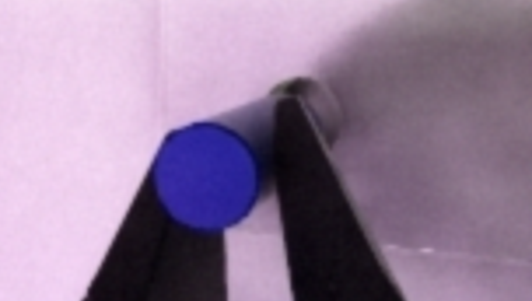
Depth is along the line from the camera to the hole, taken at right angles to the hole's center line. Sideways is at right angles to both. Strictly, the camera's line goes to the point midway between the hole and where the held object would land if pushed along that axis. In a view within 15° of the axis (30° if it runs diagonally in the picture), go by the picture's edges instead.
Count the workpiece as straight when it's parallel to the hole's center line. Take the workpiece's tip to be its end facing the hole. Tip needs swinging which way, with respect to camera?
Toward the camera.
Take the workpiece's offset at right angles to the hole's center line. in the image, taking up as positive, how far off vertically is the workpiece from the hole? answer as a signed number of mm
-1.1 mm
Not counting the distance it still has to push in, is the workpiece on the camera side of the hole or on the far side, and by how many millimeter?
On the far side, 2.0 mm.
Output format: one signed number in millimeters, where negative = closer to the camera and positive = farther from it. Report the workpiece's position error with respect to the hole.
2.0
